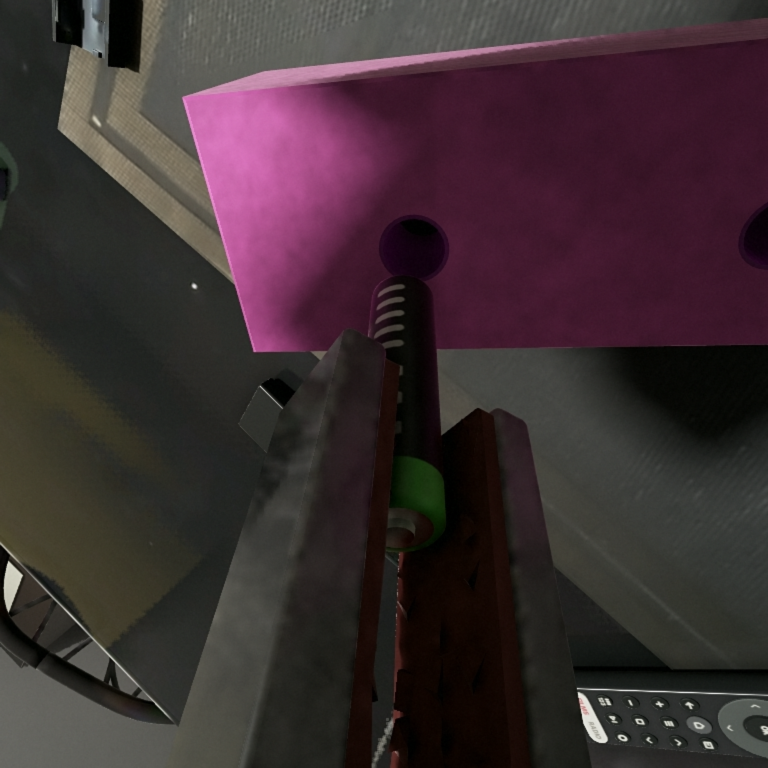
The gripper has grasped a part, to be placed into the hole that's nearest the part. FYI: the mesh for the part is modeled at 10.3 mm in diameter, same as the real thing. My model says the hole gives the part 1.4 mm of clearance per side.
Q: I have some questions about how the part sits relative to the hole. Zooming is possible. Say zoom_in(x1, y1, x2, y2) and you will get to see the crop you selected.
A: zoom_in(230, 160, 620, 550)
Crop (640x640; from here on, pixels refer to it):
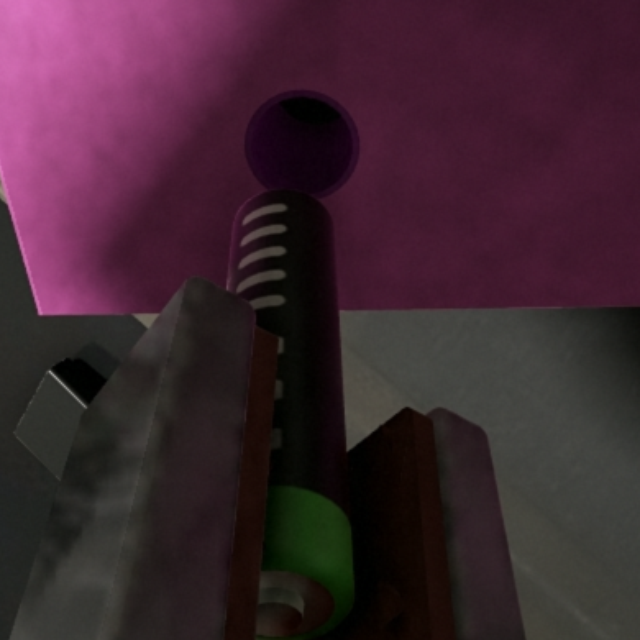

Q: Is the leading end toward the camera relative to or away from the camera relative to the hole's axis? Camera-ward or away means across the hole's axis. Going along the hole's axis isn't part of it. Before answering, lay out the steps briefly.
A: Leading end at [283, 229], hole at [301, 147]
Gap along the axis ≈ 27.5 mm
Pushed straight in, it lands at [305, 131]
Its miss has a component of 16.1 px toward the camera
Scale that way ≈ 7.58 px/mm
Offset = 16.1 / 7.58 = 2.1 mm
Answer: Toward

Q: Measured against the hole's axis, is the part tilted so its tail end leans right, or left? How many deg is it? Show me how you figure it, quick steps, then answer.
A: Leading end at [283, 229]
30 mm back along its center line: [278, 451]
If it were straight, that would be at [242, 415]
The difference has a component of 43.6 px right
At about 13.52 px/mm, that's 43.6 / 13.52 = 3.2 mm
Its tail end leans asin(3.2 / 30) = 6° that way, so its leading end points left
Answer: Right, 6°

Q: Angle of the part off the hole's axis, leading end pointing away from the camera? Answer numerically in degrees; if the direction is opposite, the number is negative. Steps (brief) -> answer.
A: If it were straight, the part would be seen about 27° from end-on
It's seen about 33° from end-on
Its tail end leans 33 - 27 = 6° away from the camera, so its leading end points toward the camera
Answer: -6

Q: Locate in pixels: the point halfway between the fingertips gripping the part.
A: [281, 428]

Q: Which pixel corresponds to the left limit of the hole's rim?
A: [252, 136]

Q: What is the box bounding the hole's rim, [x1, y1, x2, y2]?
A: [251, 96, 352, 194]

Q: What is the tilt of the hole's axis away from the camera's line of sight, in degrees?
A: 22°

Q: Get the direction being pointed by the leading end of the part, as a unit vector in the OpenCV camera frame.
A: [0.04, -0.67, 0.74]
